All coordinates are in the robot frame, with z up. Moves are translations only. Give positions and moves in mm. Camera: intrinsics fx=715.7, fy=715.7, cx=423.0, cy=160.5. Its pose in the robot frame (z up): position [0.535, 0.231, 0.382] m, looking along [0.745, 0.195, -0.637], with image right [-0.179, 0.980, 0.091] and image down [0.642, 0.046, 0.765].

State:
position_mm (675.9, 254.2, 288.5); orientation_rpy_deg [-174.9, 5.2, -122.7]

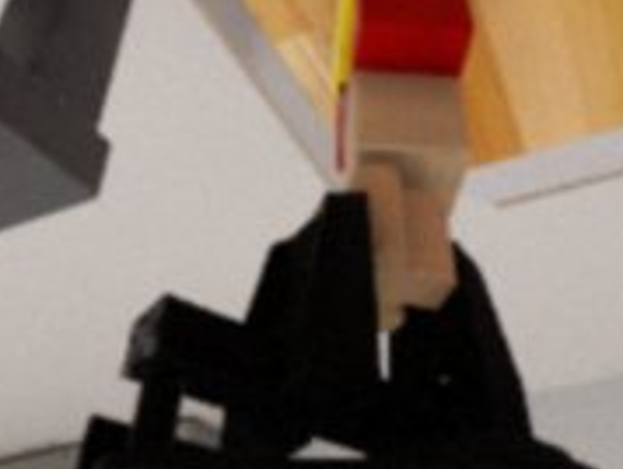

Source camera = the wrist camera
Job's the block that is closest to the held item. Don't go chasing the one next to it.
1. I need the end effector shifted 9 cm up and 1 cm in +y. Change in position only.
(0.0, 10.0, 90.0)

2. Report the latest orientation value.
[-174.9, 5.2, -122.7]
